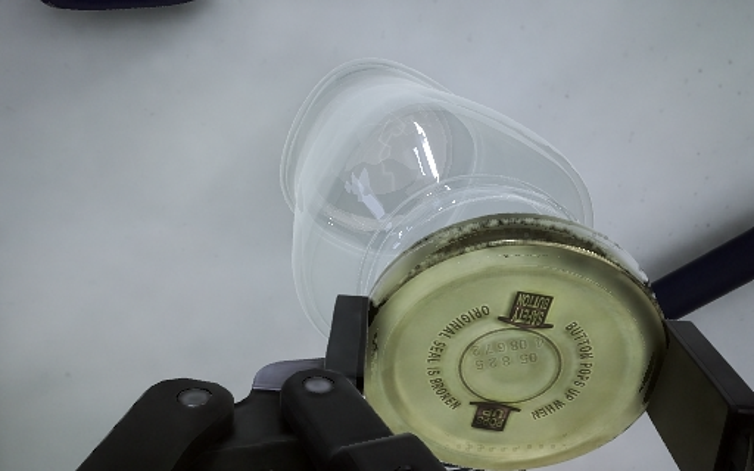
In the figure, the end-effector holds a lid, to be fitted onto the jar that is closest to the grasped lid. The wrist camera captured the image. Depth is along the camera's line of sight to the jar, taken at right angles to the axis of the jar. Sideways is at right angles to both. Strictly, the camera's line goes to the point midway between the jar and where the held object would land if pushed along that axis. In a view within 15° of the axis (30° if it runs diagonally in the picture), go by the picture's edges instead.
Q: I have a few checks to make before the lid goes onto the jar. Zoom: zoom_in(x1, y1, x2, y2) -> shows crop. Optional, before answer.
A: zoom_in(294, 11, 754, 471)
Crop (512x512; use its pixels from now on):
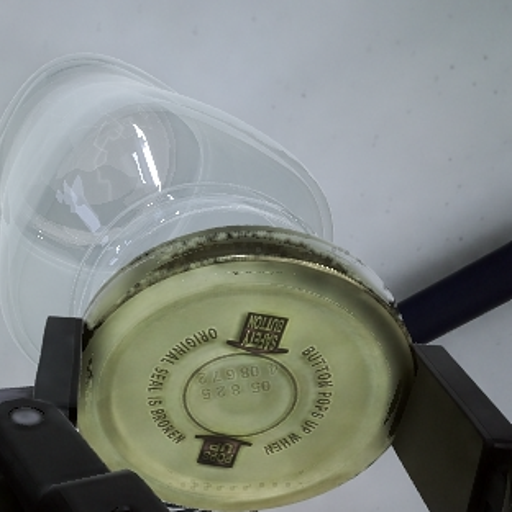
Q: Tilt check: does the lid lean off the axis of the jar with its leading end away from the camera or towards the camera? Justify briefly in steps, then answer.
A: Leading end at (235, 362)
10 mm back along its center line: (241, 397)
If it were straight, that would be at (252, 386)
The difference has a component of 4.1 px away from the camera
At about 4.45 px/mm, that's 4.1 / 4.45 = 0.9 mm
Its rear end leans asin(0.9 / 10) = 5° that way, so its leading end points towards the camera
Final answer: Towards
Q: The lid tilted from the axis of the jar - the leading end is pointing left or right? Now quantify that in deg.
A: Right, 17°
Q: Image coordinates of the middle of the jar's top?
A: (216, 334)
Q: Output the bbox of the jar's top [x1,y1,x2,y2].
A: [80, 202, 346, 453]
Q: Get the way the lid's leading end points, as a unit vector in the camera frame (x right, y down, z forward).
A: [0.04, -0.55, 0.84]
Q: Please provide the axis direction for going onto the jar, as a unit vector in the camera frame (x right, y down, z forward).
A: [-0.16, -0.32, 0.93]
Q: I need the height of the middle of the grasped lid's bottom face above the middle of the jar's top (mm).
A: 13.3 mm
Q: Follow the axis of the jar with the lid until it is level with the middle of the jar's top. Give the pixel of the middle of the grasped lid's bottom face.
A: (215, 335)
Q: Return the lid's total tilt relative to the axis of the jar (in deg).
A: 18°
